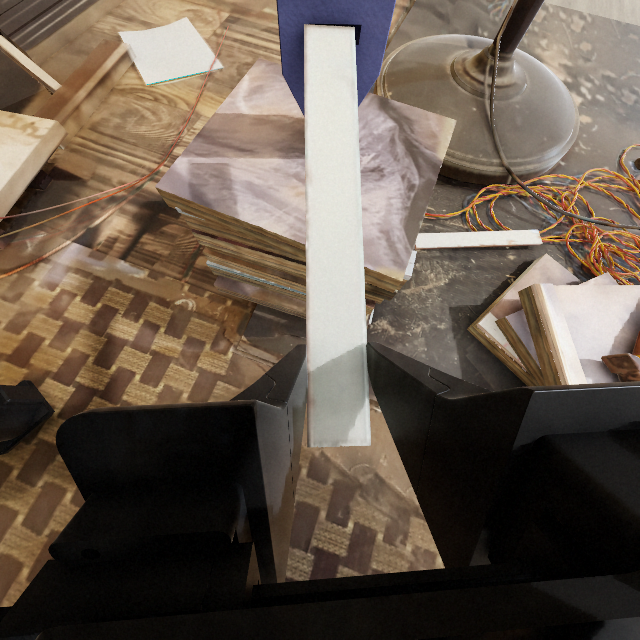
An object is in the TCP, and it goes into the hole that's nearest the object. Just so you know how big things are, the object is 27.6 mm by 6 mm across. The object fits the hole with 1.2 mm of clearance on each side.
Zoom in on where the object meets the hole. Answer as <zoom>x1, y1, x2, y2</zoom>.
<zoom>230, 0, 510, 280</zoom>
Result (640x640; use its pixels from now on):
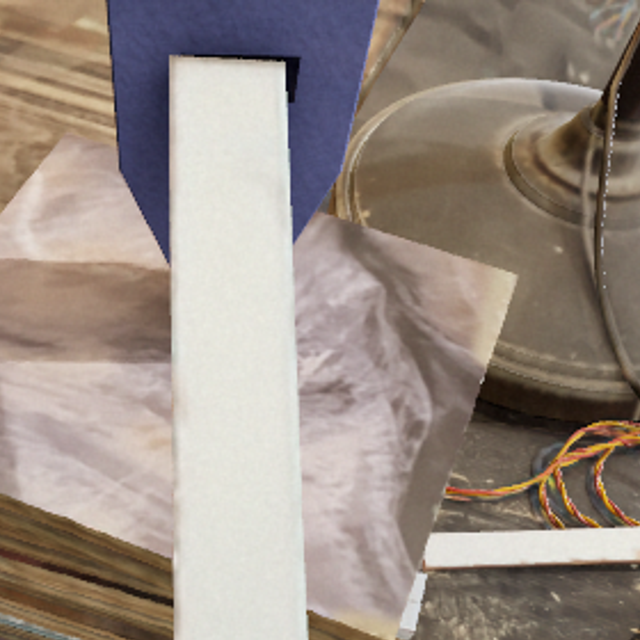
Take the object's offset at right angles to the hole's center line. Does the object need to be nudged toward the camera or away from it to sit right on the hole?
Away from it
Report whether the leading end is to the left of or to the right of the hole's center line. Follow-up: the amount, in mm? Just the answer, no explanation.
left, 3 mm
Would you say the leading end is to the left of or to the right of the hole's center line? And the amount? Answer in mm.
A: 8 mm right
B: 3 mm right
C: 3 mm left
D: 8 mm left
C
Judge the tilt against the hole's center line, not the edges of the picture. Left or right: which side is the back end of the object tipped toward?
Left
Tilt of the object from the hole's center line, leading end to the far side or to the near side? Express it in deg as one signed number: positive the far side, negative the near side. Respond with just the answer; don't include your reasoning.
-9
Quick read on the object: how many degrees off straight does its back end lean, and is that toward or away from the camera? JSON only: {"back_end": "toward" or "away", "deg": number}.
{"back_end": "away", "deg": 9}
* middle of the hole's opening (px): (239, 79)
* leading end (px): (226, 74)
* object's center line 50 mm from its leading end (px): (230, 257)
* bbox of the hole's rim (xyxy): [180, 53, 300, 103]
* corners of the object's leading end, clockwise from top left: (168, 55), (284, 61), (280, 93), (169, 87)
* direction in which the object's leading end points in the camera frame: [-0.02, -0.99, 0.12]
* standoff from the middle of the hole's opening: 7 mm
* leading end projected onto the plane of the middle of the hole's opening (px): (223, 57)
